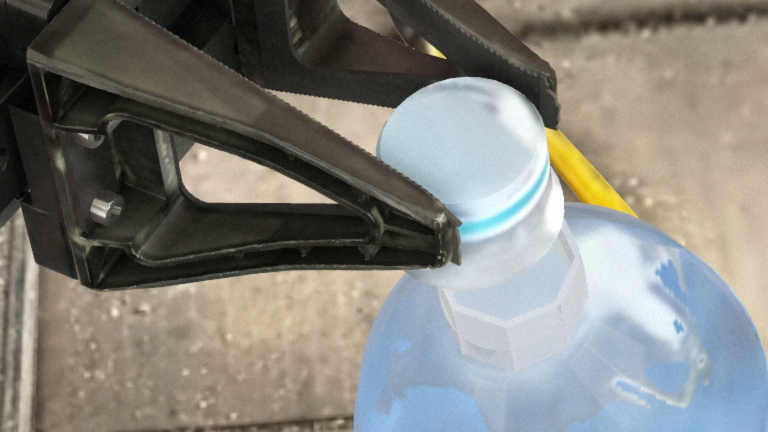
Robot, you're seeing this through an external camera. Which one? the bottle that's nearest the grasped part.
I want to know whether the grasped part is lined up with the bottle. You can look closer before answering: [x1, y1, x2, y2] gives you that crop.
[280, 60, 650, 430]
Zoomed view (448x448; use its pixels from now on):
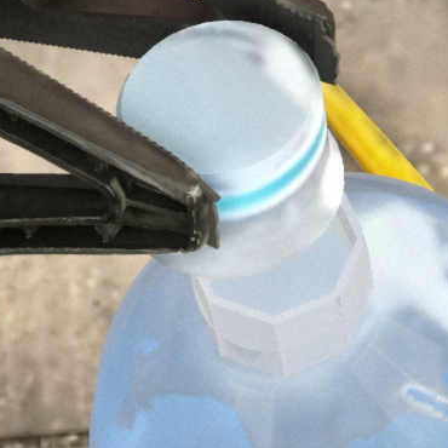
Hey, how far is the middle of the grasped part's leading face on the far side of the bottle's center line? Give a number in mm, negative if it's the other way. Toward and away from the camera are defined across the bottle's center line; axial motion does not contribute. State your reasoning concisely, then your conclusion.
Lower end at (232, 187), bottle at (272, 242)
Gap along the axis ≈ 12.7 mm
Pushed straight on, it lands at (240, 224)
Its miss has a component of 23.3 px farther from the camera
Scale that way ≈ 5.73 px/mm
Offset = 23.3 / 5.73 = 4.1 mm
So: 4.1
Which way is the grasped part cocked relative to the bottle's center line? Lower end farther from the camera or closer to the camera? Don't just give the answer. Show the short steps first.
Lower end at (232, 187)
20 mm back along its center line: (218, 109)
If it were straight, that would be at (220, 124)
The difference has a component of 16.2 px farther from the camera
At about 5.94 px/mm, that's 16.2 / 5.94 = 2.7 mm
Its top leans asin(2.7 / 20) = 8° that way, so its lower end points closer to the camera
So: Closer
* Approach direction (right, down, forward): [0.12, 0.46, 0.88]
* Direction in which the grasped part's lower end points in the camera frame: [0.13, 0.57, 0.81]
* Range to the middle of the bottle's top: 48.9 cm
